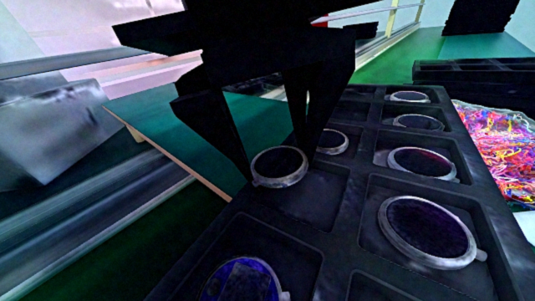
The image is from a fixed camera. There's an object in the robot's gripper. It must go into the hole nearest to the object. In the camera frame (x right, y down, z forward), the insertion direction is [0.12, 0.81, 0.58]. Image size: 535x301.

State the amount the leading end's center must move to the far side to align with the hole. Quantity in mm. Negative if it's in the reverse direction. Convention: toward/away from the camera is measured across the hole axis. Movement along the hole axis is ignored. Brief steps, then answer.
Leading end at [279, 168], hole at [302, 182]
Gap along the axis ≈ 11.0 mm
Pushed straight in, it lands at [280, 178]
Its miss has a component of 4.9 px to the far side
Scale that way ≈ 0.88 px/mm
Offset = 4.9 / 0.88 = 5.6 mm
=> -5.6
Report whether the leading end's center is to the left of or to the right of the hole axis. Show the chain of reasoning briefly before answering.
Leading end at [279, 168], hole at [302, 182]
Gap along the axis ≈ 11.0 mm
Pushed straight in, it lands at [280, 178]
Its miss has a component of 22.0 px left
Scale that way ≈ 1.23 px/mm
Offset = 22.0 / 1.23 = 17.9 mm
=> left
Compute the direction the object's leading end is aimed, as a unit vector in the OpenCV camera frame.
[0.20, 0.81, 0.55]
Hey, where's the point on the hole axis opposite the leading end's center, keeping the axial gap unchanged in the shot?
[302, 172]
